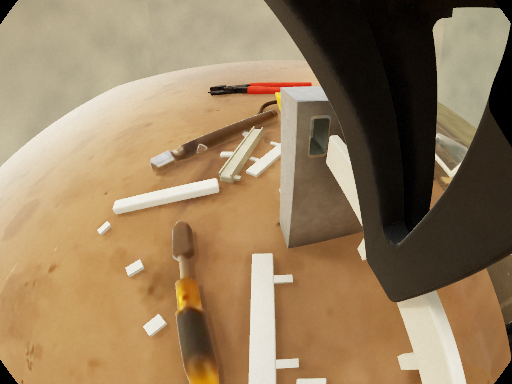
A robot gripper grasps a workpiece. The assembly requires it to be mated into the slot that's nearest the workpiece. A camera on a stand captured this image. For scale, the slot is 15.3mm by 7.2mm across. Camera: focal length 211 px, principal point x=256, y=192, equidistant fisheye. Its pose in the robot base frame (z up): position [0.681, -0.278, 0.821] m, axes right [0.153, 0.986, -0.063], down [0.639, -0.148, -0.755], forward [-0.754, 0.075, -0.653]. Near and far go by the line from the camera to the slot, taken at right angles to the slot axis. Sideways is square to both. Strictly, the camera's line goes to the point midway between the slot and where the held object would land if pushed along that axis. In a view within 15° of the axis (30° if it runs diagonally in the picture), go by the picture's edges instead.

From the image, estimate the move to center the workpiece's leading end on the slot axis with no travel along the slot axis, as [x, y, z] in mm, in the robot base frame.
[0.0, -0.4, -0.2]
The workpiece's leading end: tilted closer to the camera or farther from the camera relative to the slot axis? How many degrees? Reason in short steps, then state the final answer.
Leading end at x=331, y=149
50 mm back along its center line: x=411, y=290
If it were straight, that would be at x=424, y=280
The difference has a component of 1.6 px farther from the camera
At about 0.56 px/mm, that's 1.6 / 0.56 = 2.9 mm
Its rear end leans asin(2.9 / 50) = 3° that way, so its leading end points closer to the camera
Final answer: Closer, 3 deg
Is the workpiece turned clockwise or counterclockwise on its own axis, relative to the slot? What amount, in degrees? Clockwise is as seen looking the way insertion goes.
Counterclockwise, 3 deg
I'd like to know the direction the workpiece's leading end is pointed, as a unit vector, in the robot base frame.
[-1.00, 0.01, 0.09]
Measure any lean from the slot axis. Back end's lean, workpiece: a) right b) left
b
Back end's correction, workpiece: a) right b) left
a
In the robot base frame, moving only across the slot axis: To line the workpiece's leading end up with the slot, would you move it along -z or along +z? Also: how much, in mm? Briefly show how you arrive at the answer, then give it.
Move right ≈ -0.5 mm, along [0.00, 0.73, 0.68]
Move farther from the camera ≈ -0.1 mm, along [0.00, 0.68, -0.73]
z: -0.5 × 0.68 + -0.1 × -0.73 = -0.3 mm
Final answer: -z, 0.3 mm
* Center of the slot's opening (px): x=319, y=137
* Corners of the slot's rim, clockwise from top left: x=312, y=118, x=329, y=118, x=325, y=153, x=309, y=155
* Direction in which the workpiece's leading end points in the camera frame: [-0.15, -0.70, 0.69]
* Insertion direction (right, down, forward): [-0.15, -0.64, 0.75]
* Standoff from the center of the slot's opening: 9.6 mm
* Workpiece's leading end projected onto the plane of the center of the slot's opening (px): x=320, y=136
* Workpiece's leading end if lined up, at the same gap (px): x=330, y=149
